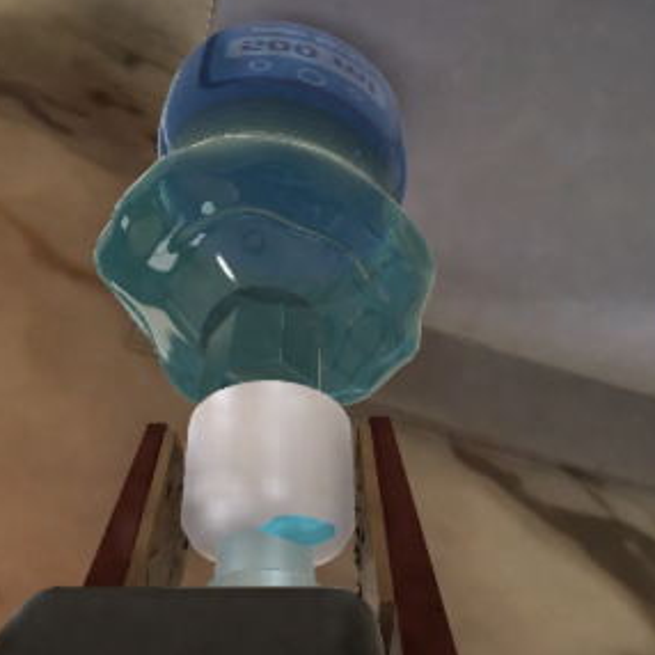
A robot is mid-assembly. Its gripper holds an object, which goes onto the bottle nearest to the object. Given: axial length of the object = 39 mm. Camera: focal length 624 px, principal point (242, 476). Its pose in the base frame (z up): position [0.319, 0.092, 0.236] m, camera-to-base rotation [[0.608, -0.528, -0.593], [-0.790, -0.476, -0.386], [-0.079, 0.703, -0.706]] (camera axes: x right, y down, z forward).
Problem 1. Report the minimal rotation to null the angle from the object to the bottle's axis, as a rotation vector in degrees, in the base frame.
[-10, 9, 0]
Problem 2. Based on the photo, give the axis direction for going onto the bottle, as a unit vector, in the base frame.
[0.00, 0.00, -1.00]
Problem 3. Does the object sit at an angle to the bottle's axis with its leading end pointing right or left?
Left
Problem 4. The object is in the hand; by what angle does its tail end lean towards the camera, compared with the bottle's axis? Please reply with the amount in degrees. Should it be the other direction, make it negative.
-13
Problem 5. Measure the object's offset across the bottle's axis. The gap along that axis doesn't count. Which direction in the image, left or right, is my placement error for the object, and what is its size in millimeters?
Right, 2.1 mm
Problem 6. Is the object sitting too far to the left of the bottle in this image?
No
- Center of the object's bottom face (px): (269, 433)
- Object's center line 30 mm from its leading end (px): (266, 579)
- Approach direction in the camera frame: [0.08, -0.70, 0.71]
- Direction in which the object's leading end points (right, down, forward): [0.04, -0.85, 0.53]
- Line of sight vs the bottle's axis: 39°
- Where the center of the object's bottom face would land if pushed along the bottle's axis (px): (271, 409)
